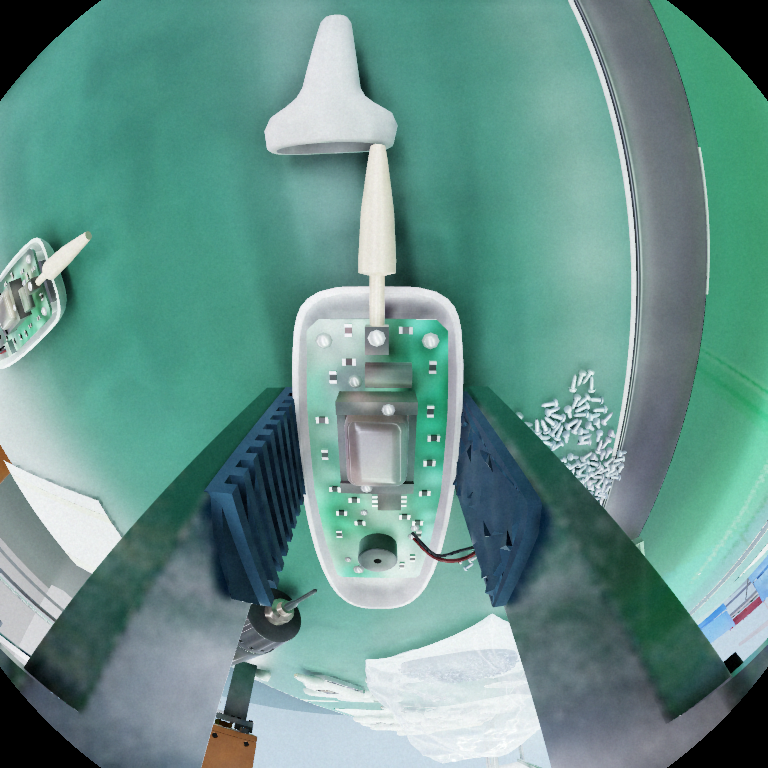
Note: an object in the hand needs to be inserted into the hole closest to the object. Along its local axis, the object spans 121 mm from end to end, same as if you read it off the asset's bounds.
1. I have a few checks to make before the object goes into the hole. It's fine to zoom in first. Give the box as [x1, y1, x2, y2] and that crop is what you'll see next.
[150, 40, 560, 450]
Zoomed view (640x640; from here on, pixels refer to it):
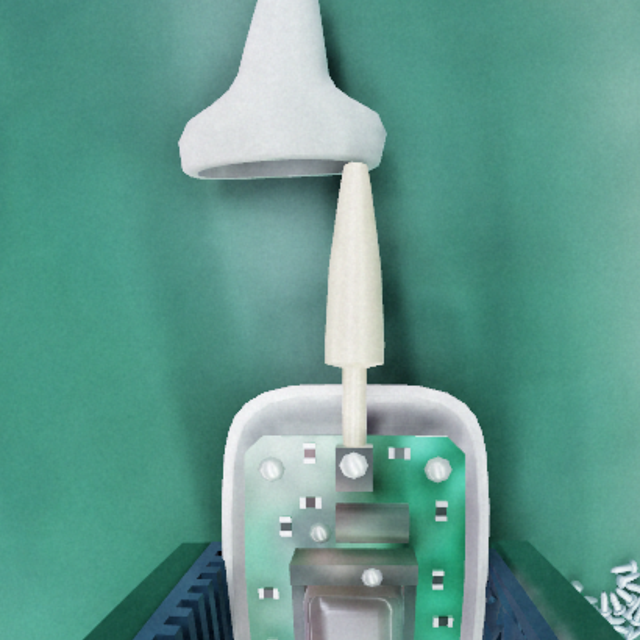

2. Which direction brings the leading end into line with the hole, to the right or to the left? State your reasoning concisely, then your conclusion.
Leading end at [355, 166], hole at [279, 168]
Gap along the axis ≈ 1.6 mm
Pushed straight in, it lands at [356, 154]
Its miss has a component of 76.1 px to the right
Scale that way ≈ 8.13 px/mm
Offset = 76.1 / 8.13 = 9.4 mm
Answer: left

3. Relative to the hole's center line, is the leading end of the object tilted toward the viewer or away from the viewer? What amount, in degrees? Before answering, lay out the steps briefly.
Leading end at [355, 166]
50 mm back along its center line: [354, 572]
If it were straight, that would be at [348, 546]
The difference has a component of 30.4 px toward the viewer
At about 3.74 px/mm, that's 30.4 / 3.74 = 8.1 mm
Its tail end leans asin(8.1 / 50) = 9° that way, so its leading end points away from the viewer
Answer: 9° away

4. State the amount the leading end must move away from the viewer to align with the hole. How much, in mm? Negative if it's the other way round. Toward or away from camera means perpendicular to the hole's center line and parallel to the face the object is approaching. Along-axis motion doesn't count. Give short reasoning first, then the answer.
Leading end at [355, 166], hole at [279, 168]
Gap along the axis ≈ 1.6 mm
Pushed straight in, it lands at [356, 154]
Its miss has a component of 14.0 px toward the viewer
Scale that way ≈ 1.92 px/mm
Offset = 14.0 / 1.92 = 7.3 mm
Answer: 7.3

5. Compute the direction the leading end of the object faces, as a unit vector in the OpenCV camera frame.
[0.00, -0.95, -0.30]

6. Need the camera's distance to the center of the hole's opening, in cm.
7.3 cm

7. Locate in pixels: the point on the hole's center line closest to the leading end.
[279, 179]

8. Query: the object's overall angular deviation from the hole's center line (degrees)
9
